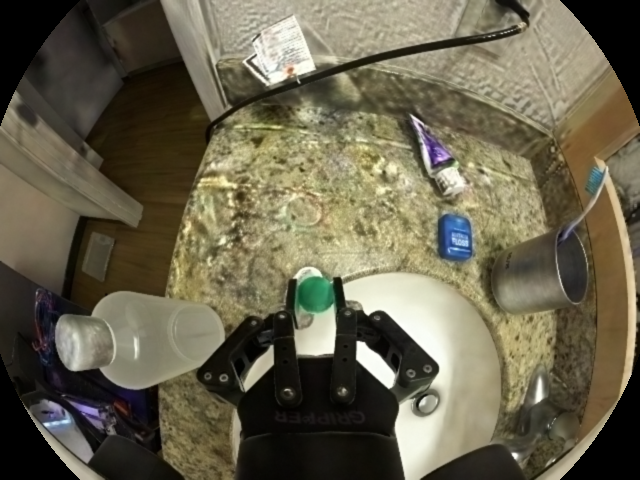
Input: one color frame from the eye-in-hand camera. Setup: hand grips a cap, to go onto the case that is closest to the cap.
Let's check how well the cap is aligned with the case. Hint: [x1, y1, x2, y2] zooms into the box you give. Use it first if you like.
[250, 230, 360, 340]
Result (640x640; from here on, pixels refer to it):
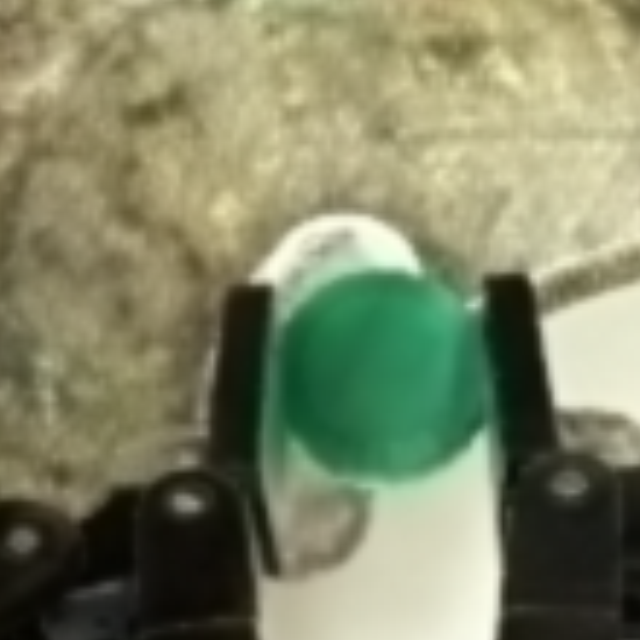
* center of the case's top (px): (343, 296)
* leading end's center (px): (381, 383)
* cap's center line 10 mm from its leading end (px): (381, 368)
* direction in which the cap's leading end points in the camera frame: [-0.01, 0.43, 0.90]
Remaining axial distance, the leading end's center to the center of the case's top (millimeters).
Hard to tell from nearly end-on: probably 14 to 37 mm. A side view would help.
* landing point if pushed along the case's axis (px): (381, 390)
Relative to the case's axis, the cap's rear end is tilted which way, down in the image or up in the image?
up
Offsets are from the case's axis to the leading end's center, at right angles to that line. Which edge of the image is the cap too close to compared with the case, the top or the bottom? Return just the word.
bottom
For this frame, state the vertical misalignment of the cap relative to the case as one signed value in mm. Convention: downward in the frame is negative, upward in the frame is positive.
-15.3 mm
